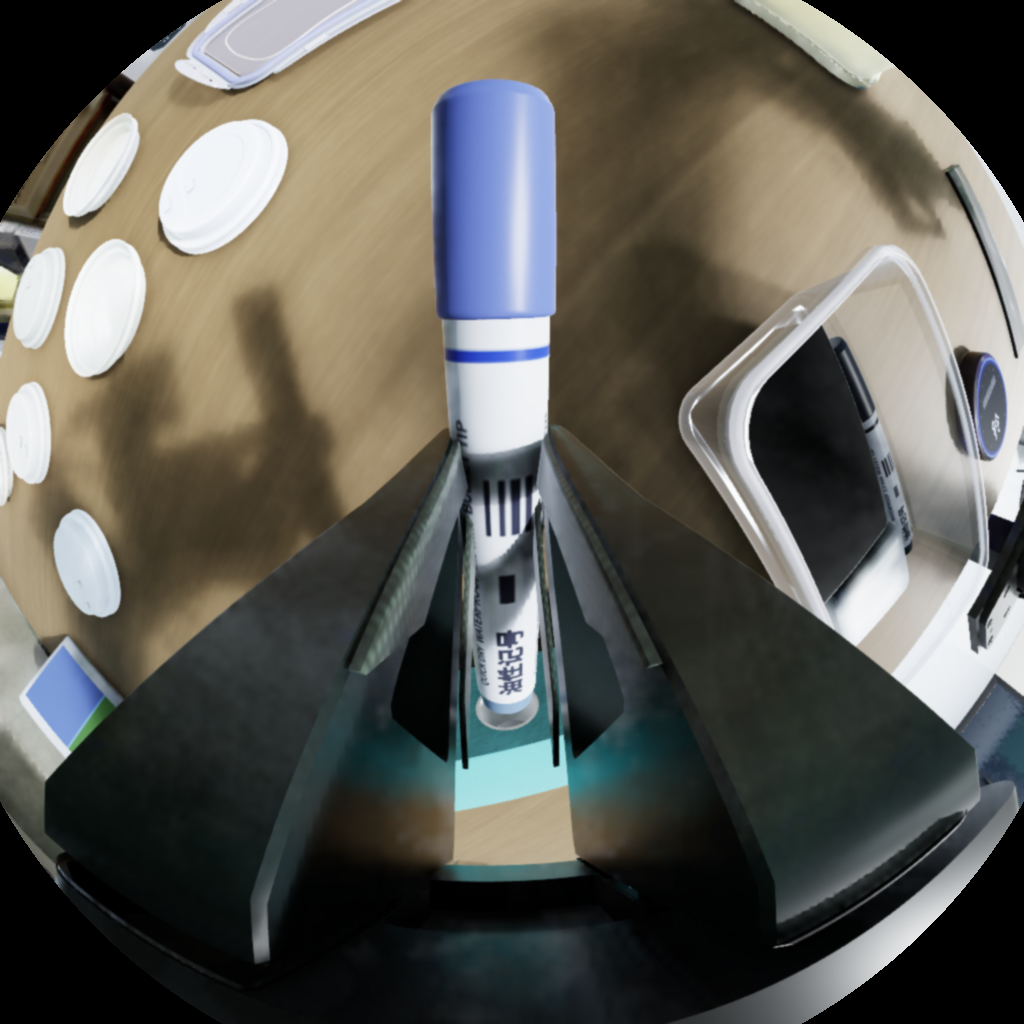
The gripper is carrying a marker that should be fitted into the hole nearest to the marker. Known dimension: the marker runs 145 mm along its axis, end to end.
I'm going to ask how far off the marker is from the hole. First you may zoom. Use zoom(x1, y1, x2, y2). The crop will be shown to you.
zoom(360, 530, 650, 820)
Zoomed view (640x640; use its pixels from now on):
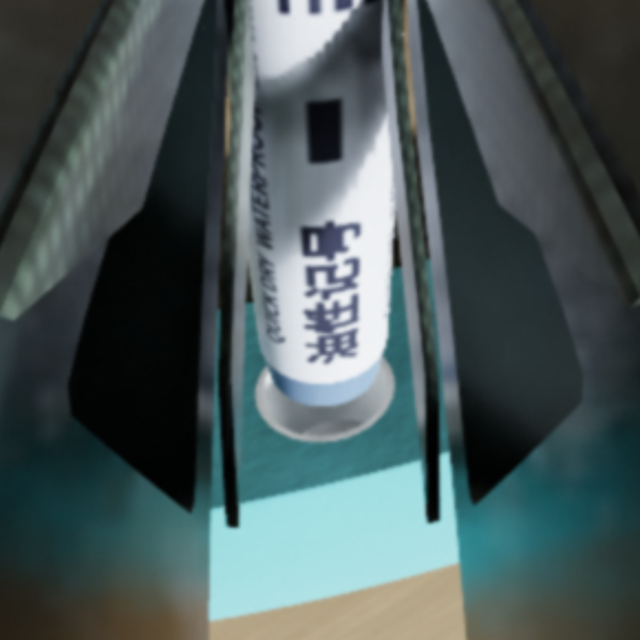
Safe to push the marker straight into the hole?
Not yet. Tilt the marker's back end 5 degrees left, pivoting on its leading end. Move the marker 3.2 mm away from the camera. Then guide it straight in.
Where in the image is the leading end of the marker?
[324, 367]
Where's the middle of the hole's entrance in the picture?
[324, 388]
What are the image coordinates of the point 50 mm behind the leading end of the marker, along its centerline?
[313, 102]
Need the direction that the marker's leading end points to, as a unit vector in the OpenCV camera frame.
[0.01, 0.85, 0.52]
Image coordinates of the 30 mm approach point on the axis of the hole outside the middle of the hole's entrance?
[299, 266]
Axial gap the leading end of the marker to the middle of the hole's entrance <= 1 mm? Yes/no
no
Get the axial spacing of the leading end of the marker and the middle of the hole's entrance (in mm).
10.5 mm
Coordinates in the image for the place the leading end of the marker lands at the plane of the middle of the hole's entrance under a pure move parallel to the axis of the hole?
[331, 404]
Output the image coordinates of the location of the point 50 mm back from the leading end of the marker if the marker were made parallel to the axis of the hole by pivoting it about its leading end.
[272, 99]
